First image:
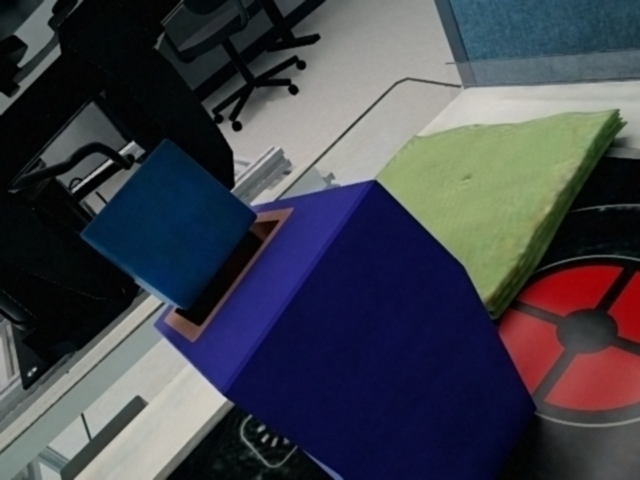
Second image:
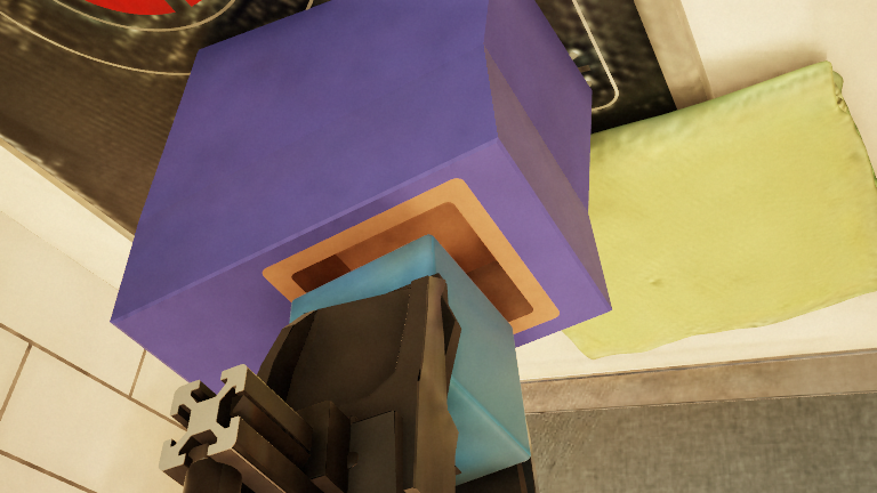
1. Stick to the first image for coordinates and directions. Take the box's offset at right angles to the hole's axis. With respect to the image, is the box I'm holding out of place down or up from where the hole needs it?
down

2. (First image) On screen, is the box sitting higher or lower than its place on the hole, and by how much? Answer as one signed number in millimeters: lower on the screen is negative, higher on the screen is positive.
-0.9 mm

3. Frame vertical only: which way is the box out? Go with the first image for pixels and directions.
Toward the bottom

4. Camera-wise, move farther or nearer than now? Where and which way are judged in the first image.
Farther

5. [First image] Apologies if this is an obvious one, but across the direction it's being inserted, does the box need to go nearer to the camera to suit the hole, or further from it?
further

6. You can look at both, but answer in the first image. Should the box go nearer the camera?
No
